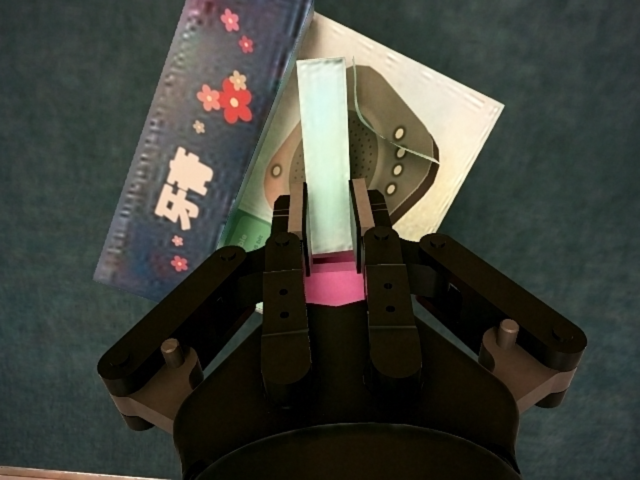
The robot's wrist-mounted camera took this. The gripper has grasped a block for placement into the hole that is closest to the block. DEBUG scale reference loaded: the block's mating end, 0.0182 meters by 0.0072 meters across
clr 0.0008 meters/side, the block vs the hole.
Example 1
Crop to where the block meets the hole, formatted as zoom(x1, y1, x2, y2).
zoom(200, 90, 410, 300)
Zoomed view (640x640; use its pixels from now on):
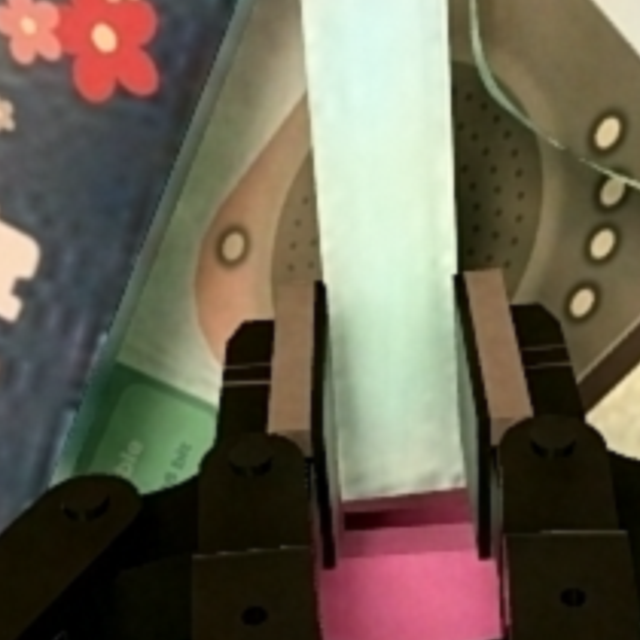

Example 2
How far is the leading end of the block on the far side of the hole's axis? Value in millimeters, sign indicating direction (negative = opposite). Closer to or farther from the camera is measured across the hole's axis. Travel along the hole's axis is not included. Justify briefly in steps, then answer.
Leading end at [402, 488], hole at [408, 517]
Gap along the axis ≈ 6.9 mm
Pushed straight in, it lands at [404, 533]
Its miss has a component of 15.5 px nearer to the camera
Scale that way ≈ 2.15 px/mm
Offset = 15.5 / 2.15 = 7.2 mm
Final answer: -7.2

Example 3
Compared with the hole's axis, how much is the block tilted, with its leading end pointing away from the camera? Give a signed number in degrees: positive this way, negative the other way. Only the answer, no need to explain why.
6
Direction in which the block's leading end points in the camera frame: [0.07, 0.93, 0.37]
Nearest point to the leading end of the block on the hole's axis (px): [405, 473]
